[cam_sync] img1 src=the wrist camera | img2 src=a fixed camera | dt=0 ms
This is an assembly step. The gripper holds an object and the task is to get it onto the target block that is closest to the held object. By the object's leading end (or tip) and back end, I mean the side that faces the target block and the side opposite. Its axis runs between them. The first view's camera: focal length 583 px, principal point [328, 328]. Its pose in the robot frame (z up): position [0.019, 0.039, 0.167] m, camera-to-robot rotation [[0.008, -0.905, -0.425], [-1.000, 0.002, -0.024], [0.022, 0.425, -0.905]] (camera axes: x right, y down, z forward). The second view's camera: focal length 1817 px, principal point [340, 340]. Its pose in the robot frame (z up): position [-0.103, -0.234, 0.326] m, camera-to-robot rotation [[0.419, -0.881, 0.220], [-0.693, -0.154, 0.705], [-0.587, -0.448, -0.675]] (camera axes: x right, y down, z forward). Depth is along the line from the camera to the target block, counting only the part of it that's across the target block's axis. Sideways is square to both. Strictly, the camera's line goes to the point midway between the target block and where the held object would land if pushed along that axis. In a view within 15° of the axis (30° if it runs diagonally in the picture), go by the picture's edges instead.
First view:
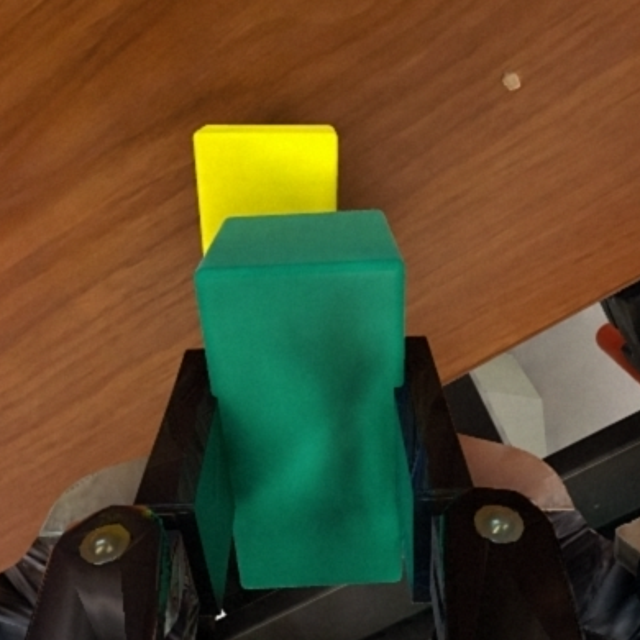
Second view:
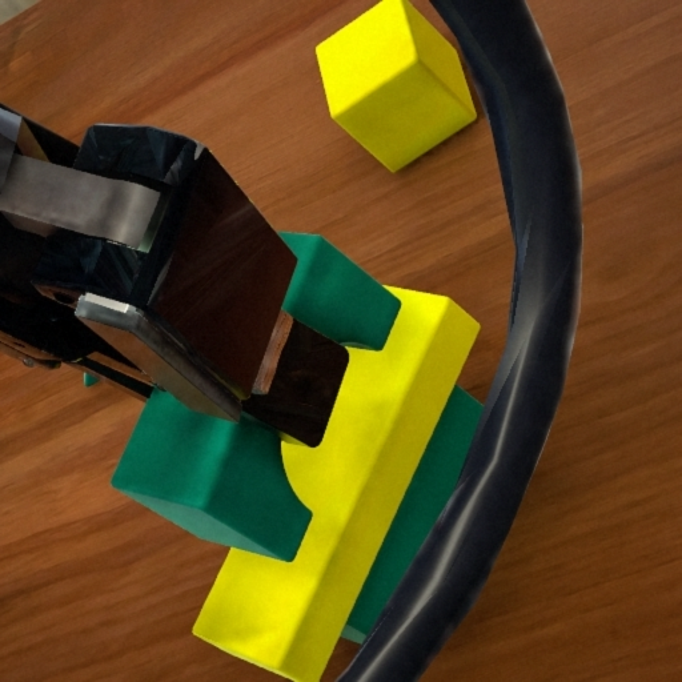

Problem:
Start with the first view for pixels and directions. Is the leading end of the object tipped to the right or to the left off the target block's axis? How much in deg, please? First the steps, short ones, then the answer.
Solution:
Leading end at [313, 359]
20 mm back along its center line: [312, 415]
If it were straight, that would be at [313, 415]
The difference has a component of 0.5 px to the left
At about 5.88 px/mm, that's 0.5 / 5.88 = 0.1 mm
Its back end leans asin(0.1 / 20) = 0° that way
Answer: 0°
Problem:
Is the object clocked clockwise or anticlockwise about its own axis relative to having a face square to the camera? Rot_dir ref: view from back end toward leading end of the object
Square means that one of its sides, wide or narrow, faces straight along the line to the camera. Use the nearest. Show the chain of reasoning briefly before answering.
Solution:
Across its leading end, its midline runs from [241, 362] to [384, 355]
Square to the camera, that would run from [241, 358] to [384, 360]
So it's rolled about 4° anticlockwise
Answer: Anticlockwise
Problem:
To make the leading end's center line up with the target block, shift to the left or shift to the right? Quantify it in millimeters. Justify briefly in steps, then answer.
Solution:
Leading end at [313, 359], target block at [272, 334]
Gap along the axis ≈ 19.0 mm
Pushed straight on, it lands at [313, 320]
Its miss has a component of 39.7 px to the right
Scale that way ≈ 4.33 px/mm
Offset = 39.7 / 4.33 = 9.2 mm
Answer: Left, 9.2 mm
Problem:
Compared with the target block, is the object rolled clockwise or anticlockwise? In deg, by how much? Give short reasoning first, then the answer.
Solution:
Across its leading end, its midline runs from [241, 362] to [384, 355]
Matched to the target block, that would run from [241, 359] to [384, 359]
So it's rolled about 3° anticlockwise
Answer: Anticlockwise, 3°
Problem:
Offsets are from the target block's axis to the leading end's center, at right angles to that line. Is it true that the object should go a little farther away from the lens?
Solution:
Yes
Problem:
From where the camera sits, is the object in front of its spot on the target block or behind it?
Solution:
in front
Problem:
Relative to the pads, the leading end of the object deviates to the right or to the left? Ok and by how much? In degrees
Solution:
0°
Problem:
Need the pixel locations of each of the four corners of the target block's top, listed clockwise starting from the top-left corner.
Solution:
[190, 130], [339, 131], [333, 486], [221, 487]
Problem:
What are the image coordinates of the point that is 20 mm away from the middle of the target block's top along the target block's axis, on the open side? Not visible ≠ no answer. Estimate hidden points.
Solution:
[265, 377]
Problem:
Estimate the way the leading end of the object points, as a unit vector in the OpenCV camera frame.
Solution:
[-0.02, -0.42, 0.91]
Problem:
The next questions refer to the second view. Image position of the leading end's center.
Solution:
[302, 421]
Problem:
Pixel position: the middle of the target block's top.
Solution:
[318, 463]
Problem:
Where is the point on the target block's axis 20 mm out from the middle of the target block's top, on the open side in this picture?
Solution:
[262, 426]
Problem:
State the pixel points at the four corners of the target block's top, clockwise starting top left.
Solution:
[356, 277], [450, 295], [276, 670], [187, 632]
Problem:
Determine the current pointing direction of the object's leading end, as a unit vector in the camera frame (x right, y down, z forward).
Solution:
[0.59, 0.45, 0.67]
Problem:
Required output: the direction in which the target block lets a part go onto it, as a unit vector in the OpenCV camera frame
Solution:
[0.59, 0.45, 0.67]
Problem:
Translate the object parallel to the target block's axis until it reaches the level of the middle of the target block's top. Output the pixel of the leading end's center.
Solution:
[355, 458]
